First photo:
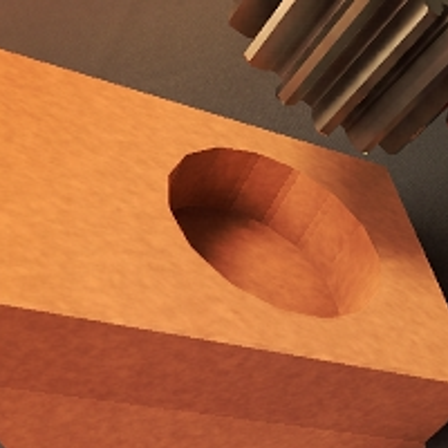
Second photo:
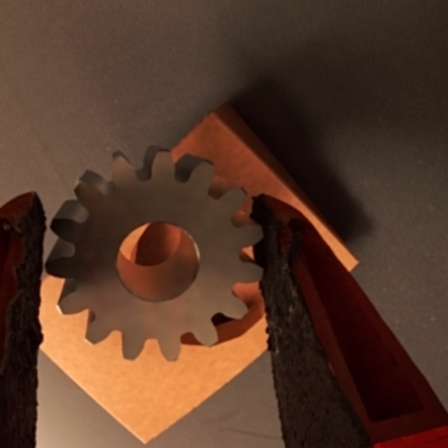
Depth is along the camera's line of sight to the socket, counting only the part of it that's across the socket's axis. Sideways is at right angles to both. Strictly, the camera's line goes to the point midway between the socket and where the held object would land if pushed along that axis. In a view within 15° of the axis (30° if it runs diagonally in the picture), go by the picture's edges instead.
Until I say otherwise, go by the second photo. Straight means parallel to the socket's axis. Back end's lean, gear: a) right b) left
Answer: a
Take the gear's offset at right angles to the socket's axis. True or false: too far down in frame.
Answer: False
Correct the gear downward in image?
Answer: Yes
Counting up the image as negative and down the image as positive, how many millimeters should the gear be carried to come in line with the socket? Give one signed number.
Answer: +16.6 mm
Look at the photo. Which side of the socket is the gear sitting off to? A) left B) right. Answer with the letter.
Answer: A
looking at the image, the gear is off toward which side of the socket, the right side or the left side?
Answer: the left side
